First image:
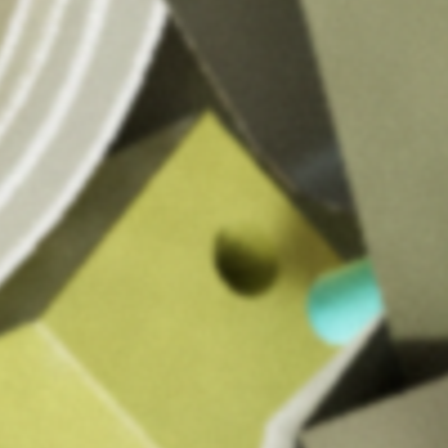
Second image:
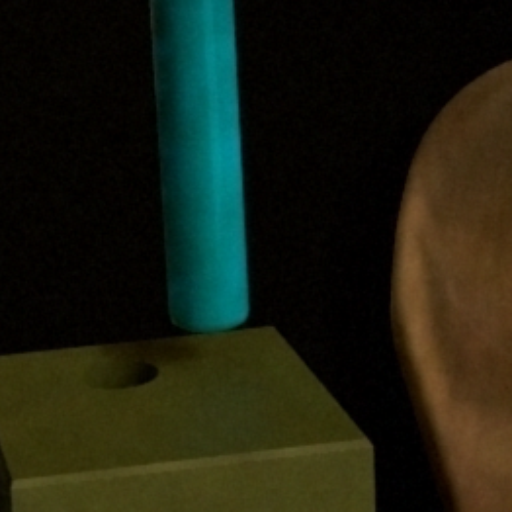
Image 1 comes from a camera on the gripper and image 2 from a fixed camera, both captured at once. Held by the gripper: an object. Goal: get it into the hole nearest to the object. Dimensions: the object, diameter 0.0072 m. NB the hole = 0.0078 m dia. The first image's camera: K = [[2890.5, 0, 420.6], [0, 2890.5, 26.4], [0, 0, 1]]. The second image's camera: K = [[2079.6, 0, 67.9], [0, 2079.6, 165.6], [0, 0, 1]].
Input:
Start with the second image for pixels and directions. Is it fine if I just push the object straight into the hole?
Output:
No. Move the object 9 mm to the left and 2 mm nearer to the camera. Then push it straight in.
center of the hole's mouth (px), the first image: (246, 258)
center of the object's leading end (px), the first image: (331, 311)
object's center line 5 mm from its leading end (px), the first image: (362, 299)
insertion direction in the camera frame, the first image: [-0.63, 0.31, 0.72]
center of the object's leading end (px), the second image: (209, 323)
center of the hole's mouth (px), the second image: (115, 374)
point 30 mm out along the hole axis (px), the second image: (96, 47)
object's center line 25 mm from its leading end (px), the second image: (194, 53)
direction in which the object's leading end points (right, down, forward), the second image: [0.07, 0.96, 0.26]
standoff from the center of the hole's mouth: 4 mm
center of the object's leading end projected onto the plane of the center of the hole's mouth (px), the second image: (211, 361)
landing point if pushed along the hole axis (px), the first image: (308, 320)
